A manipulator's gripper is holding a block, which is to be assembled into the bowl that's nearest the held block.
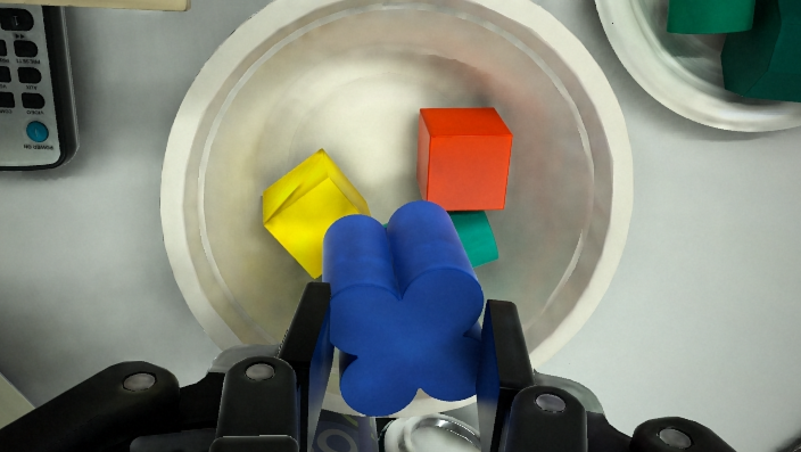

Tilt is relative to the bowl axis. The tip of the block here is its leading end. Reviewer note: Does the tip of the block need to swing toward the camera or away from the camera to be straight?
The tip needs to swing 2° away from the camera.
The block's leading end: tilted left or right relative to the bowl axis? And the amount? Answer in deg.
right, 1 deg
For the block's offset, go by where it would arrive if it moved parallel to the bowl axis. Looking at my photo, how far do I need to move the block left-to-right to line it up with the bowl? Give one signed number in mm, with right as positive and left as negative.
+5.7 mm
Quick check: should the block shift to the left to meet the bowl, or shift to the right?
It should shift to the right.
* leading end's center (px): [393, 266]
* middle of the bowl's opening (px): [401, 220]
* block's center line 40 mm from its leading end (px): [408, 344]
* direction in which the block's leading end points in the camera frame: [-0.07, -0.42, 0.91]
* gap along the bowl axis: 34.2 mm
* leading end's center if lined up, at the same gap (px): [413, 262]
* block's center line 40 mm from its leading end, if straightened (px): [410, 337]
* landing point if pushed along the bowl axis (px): [384, 223]
